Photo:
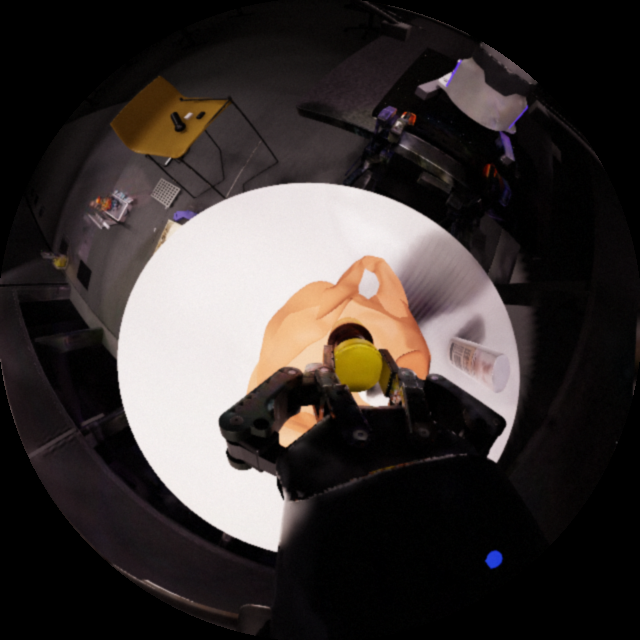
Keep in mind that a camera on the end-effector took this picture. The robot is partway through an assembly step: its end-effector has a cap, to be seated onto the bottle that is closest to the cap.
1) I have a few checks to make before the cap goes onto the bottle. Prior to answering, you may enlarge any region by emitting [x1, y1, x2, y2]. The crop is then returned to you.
[310, 320, 410, 420]
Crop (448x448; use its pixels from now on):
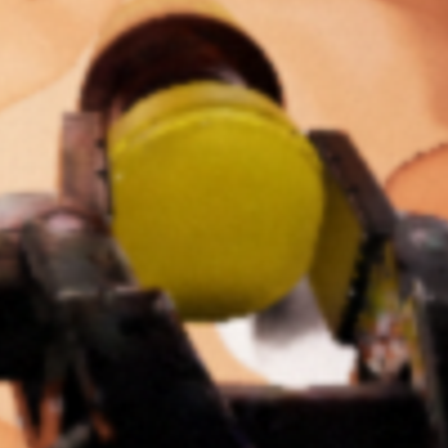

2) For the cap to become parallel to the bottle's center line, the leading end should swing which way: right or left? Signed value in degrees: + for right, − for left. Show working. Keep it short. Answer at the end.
Leading end at (201, 190)
10 mm back along its center line: (209, 216)
If it were straight, that would be at (205, 206)
The difference has a component of 4.6 px right
At about 6.04 px/mm, that's 4.6 / 6.04 = 0.8 mm
Its rear end leans asin(0.8 / 10) = 5° that way, so its leading end points left
Answer: 5

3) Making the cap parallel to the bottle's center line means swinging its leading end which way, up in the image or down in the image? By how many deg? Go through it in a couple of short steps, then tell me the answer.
Leading end at (201, 190)
10 mm back along its center line: (209, 216)
If it were straight, that would be at (205, 206)
The difference has a component of 10.0 px down in the image
At about 5.77 px/mm, that's 10.0 / 5.77 = 1.7 mm
Its rear end leans asin(1.7 / 10) = 10° that way, so its leading end points up in the image
Answer: Down, 10°

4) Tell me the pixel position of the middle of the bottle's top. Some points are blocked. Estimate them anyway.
(187, 144)

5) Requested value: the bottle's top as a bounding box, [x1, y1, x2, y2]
[112, 69, 261, 215]

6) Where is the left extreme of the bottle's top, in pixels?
(111, 143)

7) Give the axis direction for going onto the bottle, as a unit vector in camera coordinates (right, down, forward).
[0.09, -0.09, 0.99]

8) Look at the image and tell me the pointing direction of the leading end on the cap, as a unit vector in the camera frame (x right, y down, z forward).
[0.01, -0.26, 0.97]

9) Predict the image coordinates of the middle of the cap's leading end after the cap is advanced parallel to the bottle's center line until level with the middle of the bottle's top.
(191, 143)
